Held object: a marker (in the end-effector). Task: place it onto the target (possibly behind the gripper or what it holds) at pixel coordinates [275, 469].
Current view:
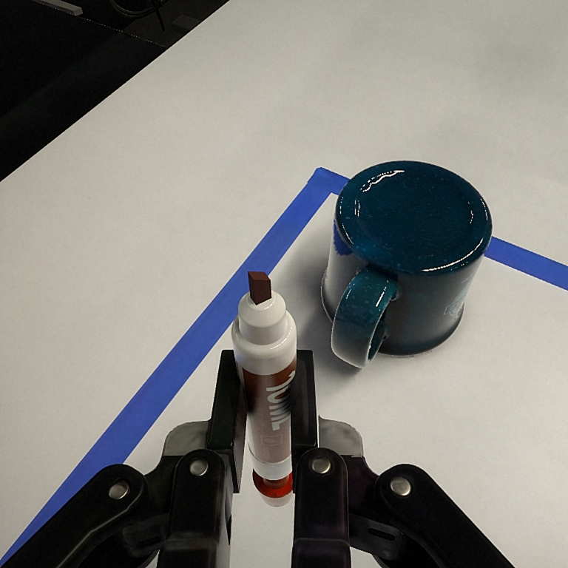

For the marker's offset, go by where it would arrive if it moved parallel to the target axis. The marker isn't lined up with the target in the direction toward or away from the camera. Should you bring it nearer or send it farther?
Nearer
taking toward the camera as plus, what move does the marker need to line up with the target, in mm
+2.9 mm
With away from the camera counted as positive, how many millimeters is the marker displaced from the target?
2.9 mm
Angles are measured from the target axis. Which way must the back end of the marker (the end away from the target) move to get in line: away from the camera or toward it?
Toward it
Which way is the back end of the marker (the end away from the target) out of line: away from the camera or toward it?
Away from the camera
